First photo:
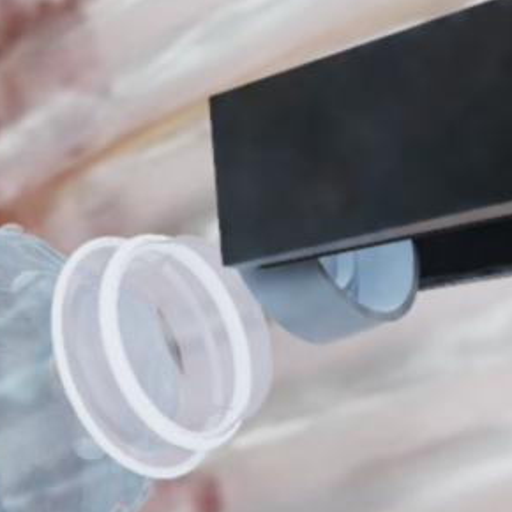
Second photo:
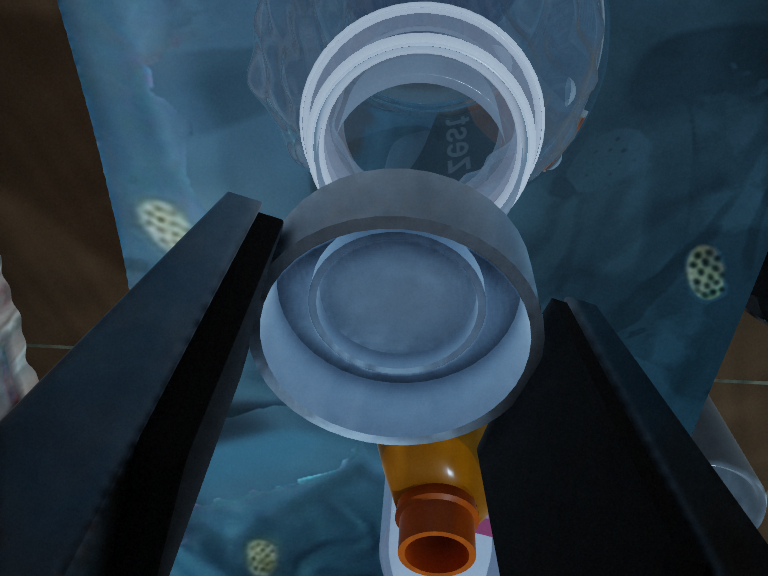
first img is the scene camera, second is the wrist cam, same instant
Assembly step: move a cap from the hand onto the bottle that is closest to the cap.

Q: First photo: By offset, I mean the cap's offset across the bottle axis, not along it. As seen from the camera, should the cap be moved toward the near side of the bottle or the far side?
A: near
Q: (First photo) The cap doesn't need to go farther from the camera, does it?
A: No, it doesn't.
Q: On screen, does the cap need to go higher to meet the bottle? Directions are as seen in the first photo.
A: No
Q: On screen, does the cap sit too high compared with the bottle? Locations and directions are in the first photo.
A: Yes
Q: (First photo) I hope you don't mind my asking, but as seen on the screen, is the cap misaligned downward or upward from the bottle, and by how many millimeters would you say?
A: Upward, 8.1 mm
